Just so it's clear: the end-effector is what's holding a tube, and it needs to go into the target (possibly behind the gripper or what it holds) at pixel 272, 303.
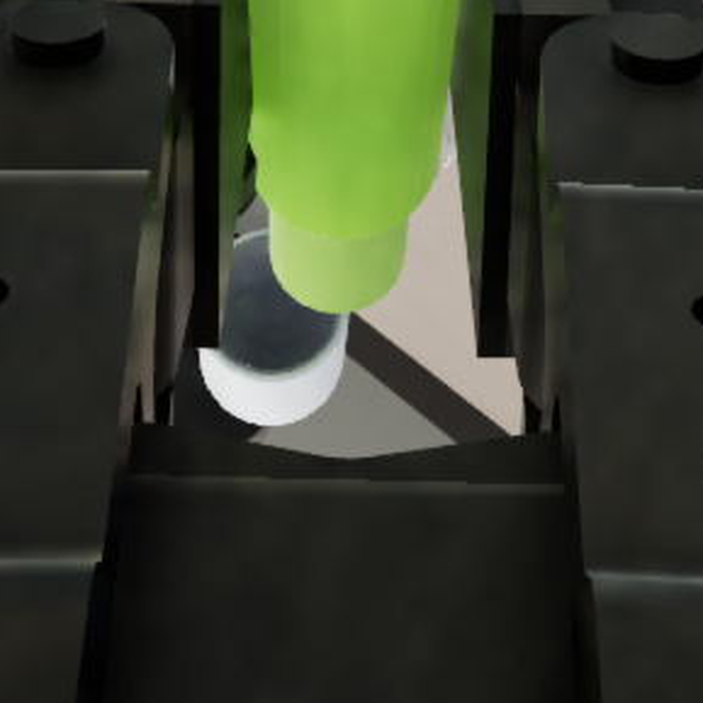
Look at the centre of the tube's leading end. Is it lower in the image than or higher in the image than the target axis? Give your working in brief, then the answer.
Leading end at (337, 248), target at (272, 303)
Gap along the axis ≈ 31.6 mm
Pushed straight in, it lands at (328, 344)
Its miss has a component of 40.5 px down in the image
Scale that way ≈ 10.68 px/mm
Offset = 40.5 / 10.68 = 3.8 mm
Answer: Lower
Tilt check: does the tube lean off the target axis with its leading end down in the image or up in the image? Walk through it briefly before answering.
Leading end at (337, 248)
30 mm back along its center line: (347, 69)
If it were straight, that would be at (348, 126)
The difference has a component of 58.5 px up in the image
At about 13.47 px/mm, that's 58.5 / 13.47 = 4.3 mm
Its rear end leans asin(4.3 / 30) = 8° that way, so its leading end points down in the image
Answer: Down
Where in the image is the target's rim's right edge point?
(338, 304)
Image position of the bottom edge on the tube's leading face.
(337, 314)
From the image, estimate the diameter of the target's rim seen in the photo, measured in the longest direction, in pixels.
134 px
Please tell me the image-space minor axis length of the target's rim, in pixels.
130 px
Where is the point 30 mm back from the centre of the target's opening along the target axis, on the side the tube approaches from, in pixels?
(272, 208)
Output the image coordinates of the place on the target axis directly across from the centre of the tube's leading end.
(272, 202)
